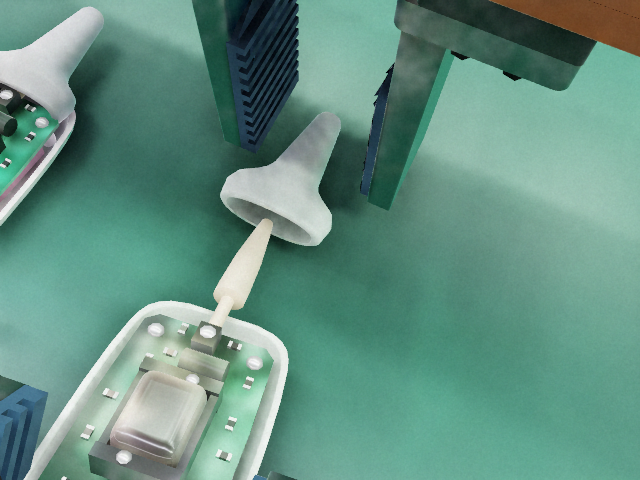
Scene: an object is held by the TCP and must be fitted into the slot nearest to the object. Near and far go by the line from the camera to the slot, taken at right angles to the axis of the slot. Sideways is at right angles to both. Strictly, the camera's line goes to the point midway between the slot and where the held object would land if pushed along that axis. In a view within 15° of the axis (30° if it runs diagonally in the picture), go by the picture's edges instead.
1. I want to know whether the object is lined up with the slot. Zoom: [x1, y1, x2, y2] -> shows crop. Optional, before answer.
[190, 140, 380, 330]
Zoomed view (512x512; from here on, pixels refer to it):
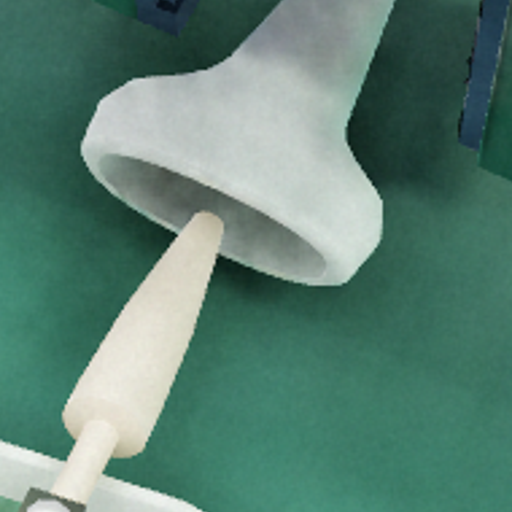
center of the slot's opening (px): (211, 215)
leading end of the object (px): (208, 223)
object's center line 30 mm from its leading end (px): (77, 480)
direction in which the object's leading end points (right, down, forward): [0.27, -0.64, 0.72]
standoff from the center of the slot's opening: 1 mm
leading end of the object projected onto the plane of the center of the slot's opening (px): (216, 211)

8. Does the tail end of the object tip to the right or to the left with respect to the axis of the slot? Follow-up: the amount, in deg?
right, 3.3°

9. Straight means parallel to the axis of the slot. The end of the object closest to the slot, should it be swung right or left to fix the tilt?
It should be swung right.

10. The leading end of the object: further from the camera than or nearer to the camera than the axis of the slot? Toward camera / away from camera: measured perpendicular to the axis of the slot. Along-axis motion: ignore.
nearer

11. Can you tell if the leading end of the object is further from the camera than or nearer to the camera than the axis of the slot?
nearer

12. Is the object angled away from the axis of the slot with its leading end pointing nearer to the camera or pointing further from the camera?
further

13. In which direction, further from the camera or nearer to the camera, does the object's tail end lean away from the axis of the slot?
nearer
